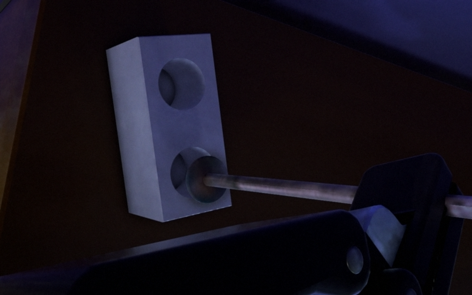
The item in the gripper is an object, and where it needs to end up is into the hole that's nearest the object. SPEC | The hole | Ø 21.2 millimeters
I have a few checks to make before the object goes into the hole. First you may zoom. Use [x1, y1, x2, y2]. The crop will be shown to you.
[150, 90, 330, 270]
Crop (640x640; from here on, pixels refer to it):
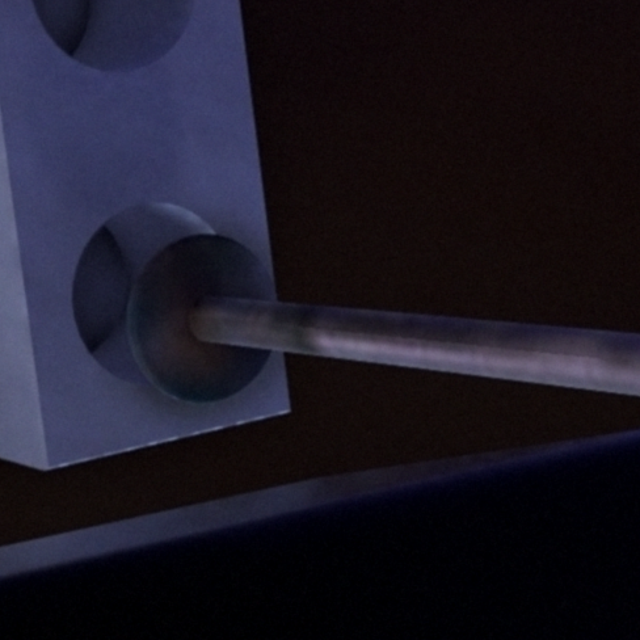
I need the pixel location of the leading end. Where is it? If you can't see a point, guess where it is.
(199, 317)
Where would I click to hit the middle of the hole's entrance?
(155, 294)
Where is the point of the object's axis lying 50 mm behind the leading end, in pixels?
(475, 346)
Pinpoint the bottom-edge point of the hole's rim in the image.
(145, 385)
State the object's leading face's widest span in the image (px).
169 px
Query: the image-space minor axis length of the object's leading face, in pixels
145 px
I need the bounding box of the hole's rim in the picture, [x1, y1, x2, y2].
[71, 202, 235, 385]
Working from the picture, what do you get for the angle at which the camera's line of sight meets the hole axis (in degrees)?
28°
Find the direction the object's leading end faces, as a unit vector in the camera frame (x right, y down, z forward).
[-0.55, -0.01, 0.84]
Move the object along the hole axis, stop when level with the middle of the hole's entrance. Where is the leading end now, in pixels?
(163, 313)
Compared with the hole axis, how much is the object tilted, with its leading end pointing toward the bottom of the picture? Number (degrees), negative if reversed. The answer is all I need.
0
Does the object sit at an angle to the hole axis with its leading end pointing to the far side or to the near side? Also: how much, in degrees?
Near side, 1°
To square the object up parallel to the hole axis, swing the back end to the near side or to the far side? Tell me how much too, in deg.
Near side, 1°
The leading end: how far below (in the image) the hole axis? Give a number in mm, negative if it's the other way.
2
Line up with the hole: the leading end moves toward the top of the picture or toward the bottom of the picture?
Up
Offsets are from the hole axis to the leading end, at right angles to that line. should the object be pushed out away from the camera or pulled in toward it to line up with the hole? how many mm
pulled in toward the camera, 1 mm
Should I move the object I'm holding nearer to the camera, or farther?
I should move it nearer.
